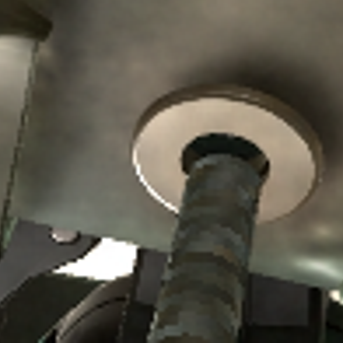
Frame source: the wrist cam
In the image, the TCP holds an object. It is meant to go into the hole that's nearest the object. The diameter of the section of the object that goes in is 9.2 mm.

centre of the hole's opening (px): x=225, y=164
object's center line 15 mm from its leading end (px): x=207, y=265
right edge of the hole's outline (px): x=270, y=173
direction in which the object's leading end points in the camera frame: [0.09, -0.42, 0.90]
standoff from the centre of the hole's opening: 4.7 mm
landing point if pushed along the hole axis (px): x=229, y=152
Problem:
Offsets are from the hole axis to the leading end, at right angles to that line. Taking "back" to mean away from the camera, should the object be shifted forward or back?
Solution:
back
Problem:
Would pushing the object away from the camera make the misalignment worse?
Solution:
No
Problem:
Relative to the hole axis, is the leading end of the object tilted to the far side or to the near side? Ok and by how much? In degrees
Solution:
10 degrees to the far side
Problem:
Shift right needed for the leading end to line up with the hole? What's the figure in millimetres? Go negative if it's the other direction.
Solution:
-0.3
